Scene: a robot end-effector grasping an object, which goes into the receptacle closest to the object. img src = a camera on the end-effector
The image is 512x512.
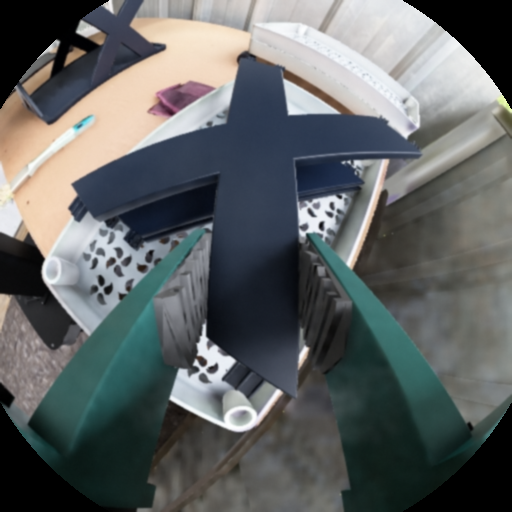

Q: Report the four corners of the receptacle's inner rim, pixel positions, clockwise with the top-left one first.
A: (41, 272), (261, 69), (384, 151), (244, 430)
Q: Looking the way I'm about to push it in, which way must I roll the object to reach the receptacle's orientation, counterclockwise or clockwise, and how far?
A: Counterclockwise, 4.9°.
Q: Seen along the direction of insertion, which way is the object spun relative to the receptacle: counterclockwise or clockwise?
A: It's spun clockwise.
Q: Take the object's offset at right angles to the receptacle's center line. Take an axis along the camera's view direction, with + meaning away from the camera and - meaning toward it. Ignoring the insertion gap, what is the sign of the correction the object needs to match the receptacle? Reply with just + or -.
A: +
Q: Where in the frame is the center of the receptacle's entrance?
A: (255, 176)
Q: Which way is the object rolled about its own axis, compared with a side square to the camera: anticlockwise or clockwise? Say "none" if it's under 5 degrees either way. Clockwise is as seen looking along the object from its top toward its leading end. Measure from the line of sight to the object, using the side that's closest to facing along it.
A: clockwise
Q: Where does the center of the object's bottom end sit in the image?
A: (257, 148)
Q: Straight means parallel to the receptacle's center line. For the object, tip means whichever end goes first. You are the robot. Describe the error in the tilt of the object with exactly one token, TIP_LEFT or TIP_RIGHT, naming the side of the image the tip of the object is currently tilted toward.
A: TIP_RIGHT
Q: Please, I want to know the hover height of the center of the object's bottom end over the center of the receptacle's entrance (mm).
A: 36 mm
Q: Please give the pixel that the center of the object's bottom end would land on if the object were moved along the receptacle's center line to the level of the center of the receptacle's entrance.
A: (244, 185)
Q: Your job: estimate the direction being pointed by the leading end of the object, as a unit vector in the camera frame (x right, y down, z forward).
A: [-0.03, 0.23, 0.97]
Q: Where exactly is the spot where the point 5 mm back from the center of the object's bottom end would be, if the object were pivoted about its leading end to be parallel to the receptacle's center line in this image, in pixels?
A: (259, 142)
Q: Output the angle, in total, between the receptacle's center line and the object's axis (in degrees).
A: 11.0 degrees
